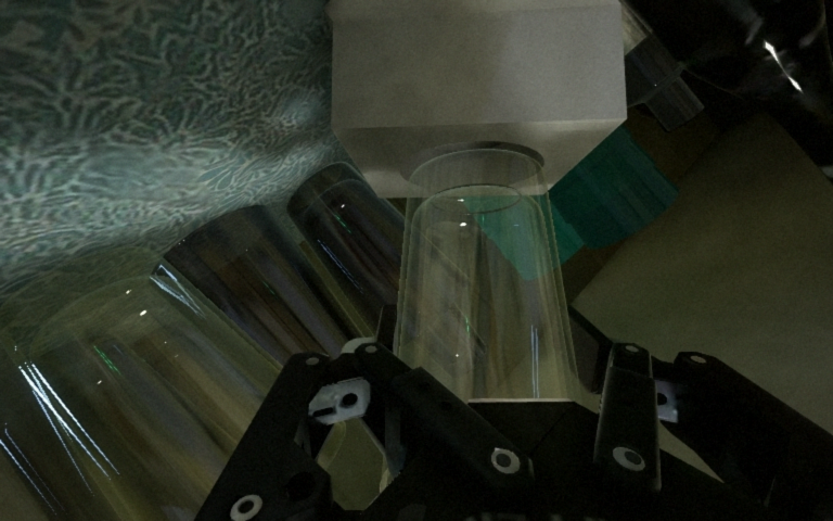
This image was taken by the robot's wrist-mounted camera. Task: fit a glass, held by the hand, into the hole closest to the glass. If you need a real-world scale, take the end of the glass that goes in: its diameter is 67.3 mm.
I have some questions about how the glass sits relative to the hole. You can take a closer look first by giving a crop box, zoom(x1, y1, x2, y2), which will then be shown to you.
zoom(350, 80, 740, 470)
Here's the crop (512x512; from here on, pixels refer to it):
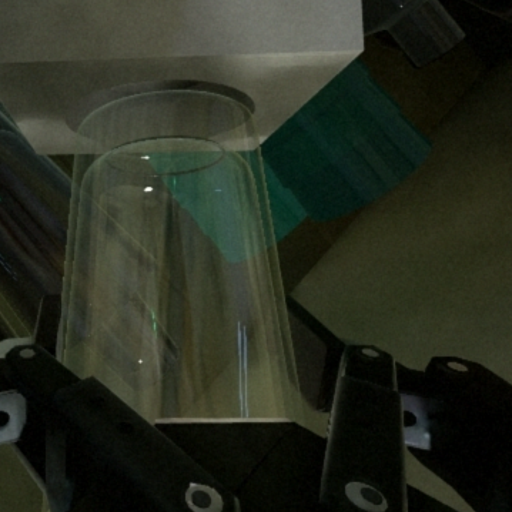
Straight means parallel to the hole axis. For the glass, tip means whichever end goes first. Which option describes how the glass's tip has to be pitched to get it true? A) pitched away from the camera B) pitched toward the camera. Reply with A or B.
B
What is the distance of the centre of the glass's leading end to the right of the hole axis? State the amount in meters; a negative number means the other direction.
0.0022
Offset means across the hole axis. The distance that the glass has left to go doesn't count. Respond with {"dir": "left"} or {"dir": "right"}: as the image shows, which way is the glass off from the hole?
{"dir": "right"}
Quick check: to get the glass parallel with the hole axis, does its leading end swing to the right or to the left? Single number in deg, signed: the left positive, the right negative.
-1
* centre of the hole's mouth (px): (156, 119)
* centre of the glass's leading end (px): (162, 125)
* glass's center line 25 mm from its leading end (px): (164, 192)
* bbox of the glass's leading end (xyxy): [80, 86, 250, 153]
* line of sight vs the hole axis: 71°
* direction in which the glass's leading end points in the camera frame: [-0.01, -0.99, 0.15]
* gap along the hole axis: 0.0025 m
